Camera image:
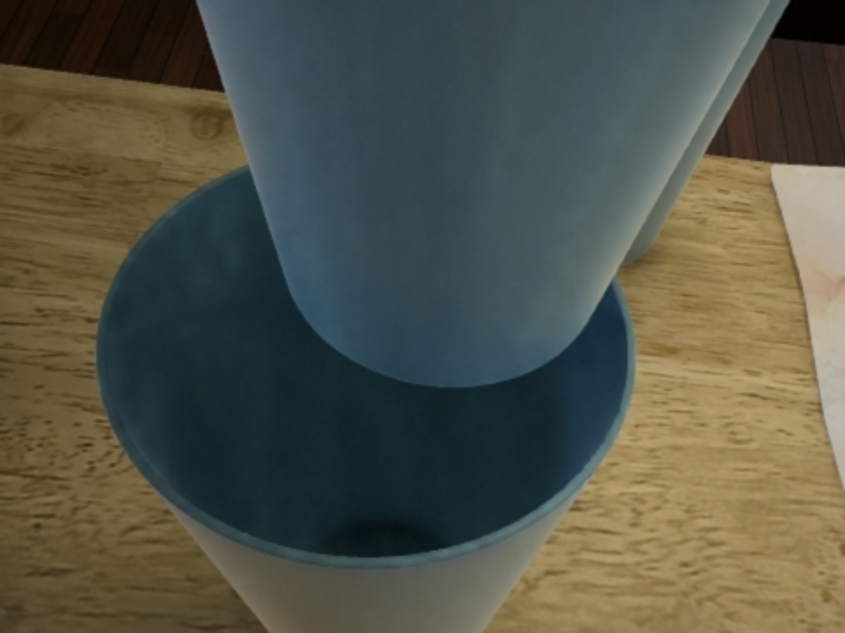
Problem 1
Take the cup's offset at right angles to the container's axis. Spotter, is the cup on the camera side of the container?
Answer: No
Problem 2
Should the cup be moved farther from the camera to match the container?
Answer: No
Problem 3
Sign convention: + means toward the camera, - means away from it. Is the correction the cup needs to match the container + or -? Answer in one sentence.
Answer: The correction is +.
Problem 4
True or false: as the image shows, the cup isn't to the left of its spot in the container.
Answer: True
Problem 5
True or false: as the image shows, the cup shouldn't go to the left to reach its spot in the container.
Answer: False
